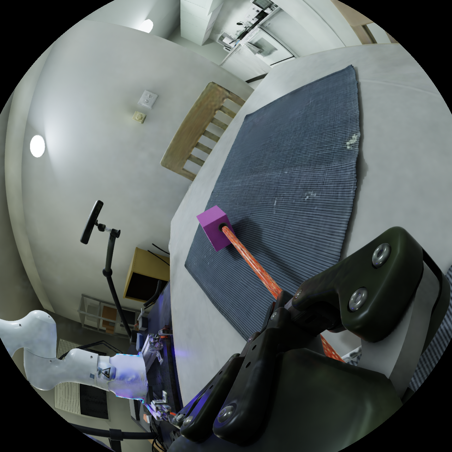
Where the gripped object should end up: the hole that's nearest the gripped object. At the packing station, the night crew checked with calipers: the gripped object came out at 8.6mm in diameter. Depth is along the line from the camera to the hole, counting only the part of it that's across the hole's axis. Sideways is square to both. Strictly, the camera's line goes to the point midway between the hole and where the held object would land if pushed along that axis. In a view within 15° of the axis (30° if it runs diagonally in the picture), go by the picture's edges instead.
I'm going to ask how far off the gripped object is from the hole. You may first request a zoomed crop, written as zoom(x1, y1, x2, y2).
zoom(180, 170, 280, 270)
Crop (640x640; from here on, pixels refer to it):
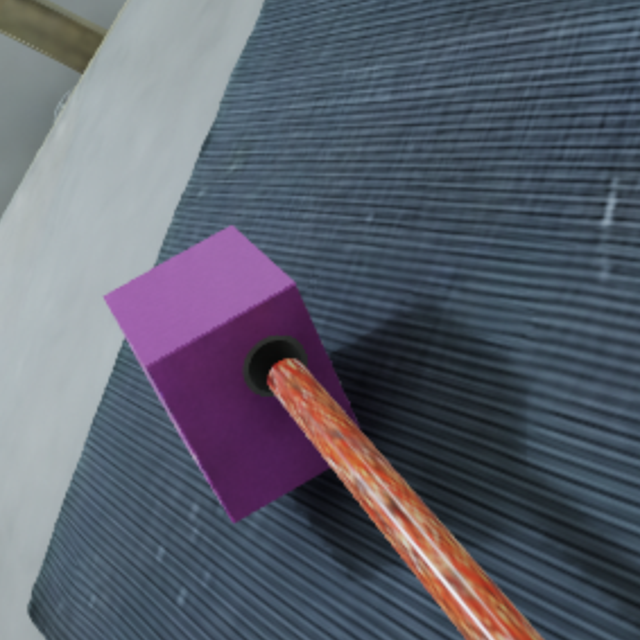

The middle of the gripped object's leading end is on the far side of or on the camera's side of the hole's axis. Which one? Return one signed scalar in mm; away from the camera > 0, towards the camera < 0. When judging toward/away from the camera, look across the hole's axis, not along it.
-2

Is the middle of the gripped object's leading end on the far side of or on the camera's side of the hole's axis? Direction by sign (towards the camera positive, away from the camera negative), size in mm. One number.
2

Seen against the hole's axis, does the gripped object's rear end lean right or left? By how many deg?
left, 1°
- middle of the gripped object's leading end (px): [286, 376]
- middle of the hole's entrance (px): [275, 366]
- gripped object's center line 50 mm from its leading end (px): [381, 492]
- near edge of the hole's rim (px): [259, 348]
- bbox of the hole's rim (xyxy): [248, 340, 301, 391]
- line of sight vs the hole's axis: 31°
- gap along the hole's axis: 10 mm
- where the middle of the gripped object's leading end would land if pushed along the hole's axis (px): [270, 358]
